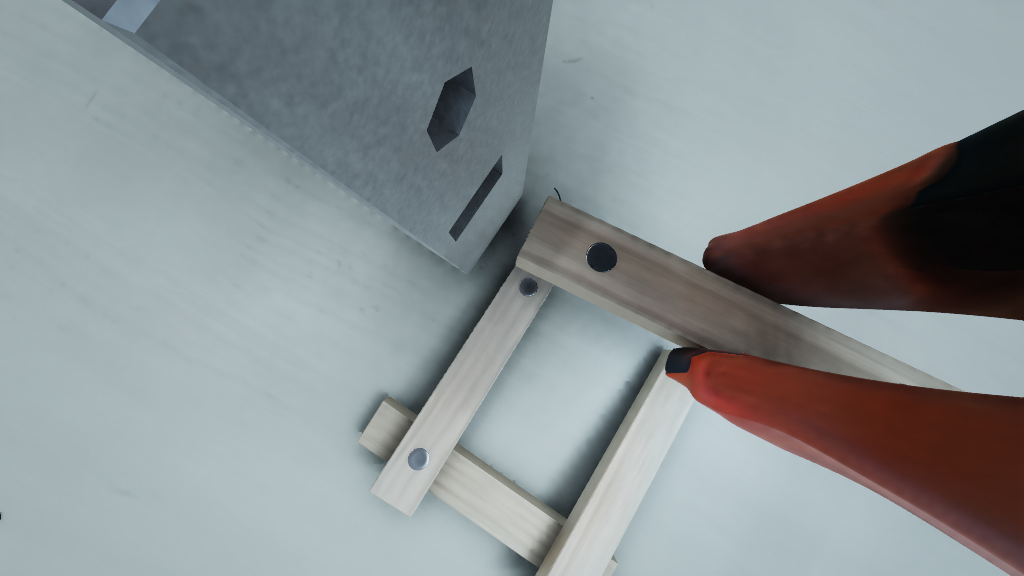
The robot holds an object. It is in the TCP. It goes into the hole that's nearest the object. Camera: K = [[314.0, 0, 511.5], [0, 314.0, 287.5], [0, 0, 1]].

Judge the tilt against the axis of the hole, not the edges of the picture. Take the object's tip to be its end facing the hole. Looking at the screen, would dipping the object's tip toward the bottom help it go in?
No
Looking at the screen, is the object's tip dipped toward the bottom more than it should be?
Yes
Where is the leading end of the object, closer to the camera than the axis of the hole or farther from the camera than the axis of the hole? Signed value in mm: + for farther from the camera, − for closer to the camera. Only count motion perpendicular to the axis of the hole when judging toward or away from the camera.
2.7
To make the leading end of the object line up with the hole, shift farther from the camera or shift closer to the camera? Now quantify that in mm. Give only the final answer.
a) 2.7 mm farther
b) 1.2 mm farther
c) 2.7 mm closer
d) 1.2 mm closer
c
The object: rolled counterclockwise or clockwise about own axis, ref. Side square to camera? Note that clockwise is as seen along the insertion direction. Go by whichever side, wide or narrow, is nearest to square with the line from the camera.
clockwise
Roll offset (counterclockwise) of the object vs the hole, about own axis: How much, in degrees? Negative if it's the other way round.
-11.0
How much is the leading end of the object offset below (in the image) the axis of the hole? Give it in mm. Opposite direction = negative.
-1.2
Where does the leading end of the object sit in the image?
(531, 230)
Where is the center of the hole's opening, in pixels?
(477, 200)
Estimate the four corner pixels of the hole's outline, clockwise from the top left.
(502, 153), (502, 173), (456, 241), (448, 232)
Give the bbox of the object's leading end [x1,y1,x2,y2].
[514, 194, 548, 265]
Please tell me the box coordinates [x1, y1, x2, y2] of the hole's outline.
[448, 153, 502, 241]
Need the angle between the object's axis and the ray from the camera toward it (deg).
85.6°
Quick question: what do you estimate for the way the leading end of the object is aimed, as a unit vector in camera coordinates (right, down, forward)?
[-0.90, -0.44, 0.05]
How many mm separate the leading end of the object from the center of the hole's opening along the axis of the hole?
14.9 mm
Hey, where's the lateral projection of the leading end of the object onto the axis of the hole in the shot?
(528, 234)
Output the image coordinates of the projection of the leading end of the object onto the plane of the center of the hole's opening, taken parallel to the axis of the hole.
(482, 197)
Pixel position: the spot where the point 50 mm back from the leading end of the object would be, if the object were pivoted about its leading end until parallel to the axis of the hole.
(697, 341)
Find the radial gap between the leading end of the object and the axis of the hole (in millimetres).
3.0 mm
